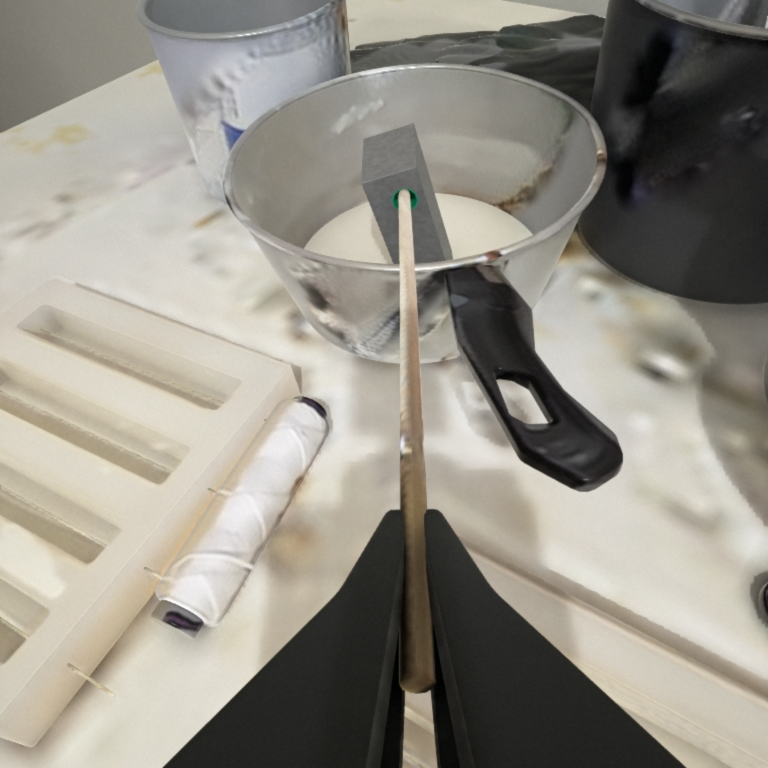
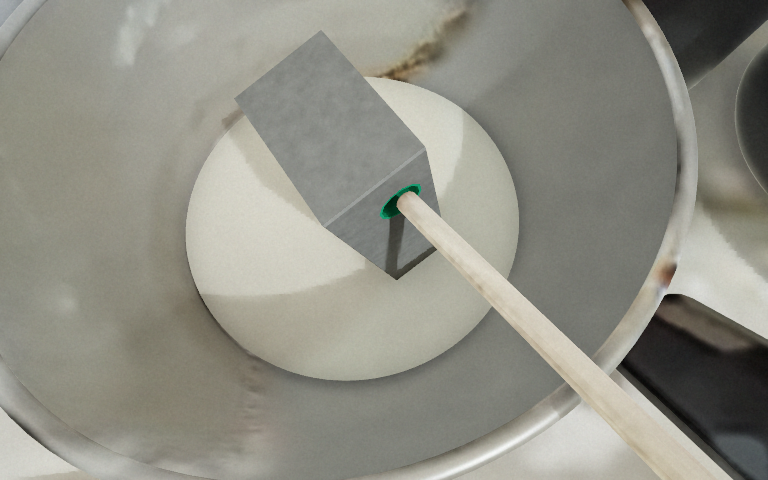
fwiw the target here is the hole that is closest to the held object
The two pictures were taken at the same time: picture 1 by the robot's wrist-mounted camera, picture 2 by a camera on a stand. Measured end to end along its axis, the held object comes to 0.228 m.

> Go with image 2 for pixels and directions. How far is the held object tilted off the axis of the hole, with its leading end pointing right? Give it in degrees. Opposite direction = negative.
-5
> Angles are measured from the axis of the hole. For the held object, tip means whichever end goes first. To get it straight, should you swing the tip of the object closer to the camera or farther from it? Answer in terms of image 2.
closer
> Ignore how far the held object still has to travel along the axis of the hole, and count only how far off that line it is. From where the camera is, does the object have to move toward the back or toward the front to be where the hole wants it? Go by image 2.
back
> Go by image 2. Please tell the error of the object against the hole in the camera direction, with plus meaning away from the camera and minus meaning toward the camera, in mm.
-3.8 mm
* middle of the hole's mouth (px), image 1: [405, 200]
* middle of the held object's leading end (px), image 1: [404, 194]
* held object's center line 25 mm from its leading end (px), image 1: [404, 212]
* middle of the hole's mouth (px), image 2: [400, 202]
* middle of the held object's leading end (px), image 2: [404, 199]
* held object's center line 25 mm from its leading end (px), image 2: [481, 275]
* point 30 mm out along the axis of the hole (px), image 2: [483, 304]
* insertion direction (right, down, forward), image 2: [-0.57, -0.76, 0.32]
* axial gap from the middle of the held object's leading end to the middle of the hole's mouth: 0.16 cm
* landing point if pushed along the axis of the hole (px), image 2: [400, 194]
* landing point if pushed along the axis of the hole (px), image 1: [404, 192]
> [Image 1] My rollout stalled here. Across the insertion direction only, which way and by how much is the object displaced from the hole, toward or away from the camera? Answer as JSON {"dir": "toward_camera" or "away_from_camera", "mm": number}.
{"dir": "toward_camera", "mm": 4.0}
